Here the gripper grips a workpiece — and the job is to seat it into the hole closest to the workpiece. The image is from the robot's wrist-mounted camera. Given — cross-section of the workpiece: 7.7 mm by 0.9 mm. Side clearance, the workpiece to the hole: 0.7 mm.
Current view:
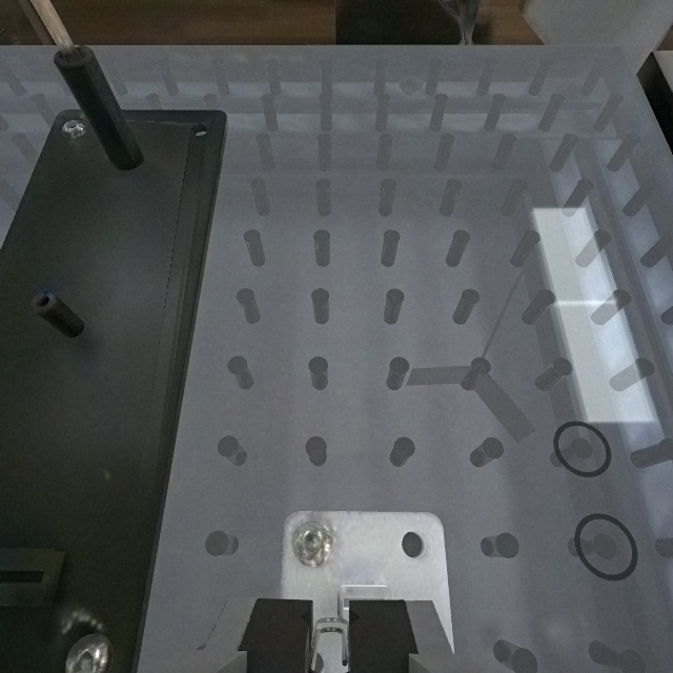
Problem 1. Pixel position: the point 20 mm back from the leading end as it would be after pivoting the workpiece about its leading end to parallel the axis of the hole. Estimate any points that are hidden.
(331, 633)

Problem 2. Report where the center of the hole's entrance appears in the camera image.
(365, 604)

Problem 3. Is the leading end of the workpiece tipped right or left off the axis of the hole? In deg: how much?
0.5° right

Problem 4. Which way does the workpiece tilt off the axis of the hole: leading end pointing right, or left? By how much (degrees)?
0.5° right

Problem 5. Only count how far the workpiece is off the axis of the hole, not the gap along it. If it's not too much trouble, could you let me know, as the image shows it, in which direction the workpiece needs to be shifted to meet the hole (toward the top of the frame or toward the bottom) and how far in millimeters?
Toward the top of the frame, 2 mm

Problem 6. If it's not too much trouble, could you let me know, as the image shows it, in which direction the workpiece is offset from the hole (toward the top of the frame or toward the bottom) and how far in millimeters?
Toward the bottom of the frame, 2 mm

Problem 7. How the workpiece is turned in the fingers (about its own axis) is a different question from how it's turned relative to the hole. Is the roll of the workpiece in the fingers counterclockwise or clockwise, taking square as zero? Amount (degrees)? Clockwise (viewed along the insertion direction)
0.4° counterclockwise

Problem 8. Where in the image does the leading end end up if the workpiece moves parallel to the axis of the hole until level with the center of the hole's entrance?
(332, 617)

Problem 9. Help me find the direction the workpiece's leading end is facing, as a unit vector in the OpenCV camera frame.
[0.01, 0.35, 0.94]

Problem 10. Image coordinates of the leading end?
(332, 619)

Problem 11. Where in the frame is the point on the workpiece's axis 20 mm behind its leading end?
(329, 648)

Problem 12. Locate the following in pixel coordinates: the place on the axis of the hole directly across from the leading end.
(366, 605)

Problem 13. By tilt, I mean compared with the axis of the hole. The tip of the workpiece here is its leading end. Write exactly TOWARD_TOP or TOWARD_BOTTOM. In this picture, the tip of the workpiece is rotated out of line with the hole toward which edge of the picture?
TOWARD_TOP
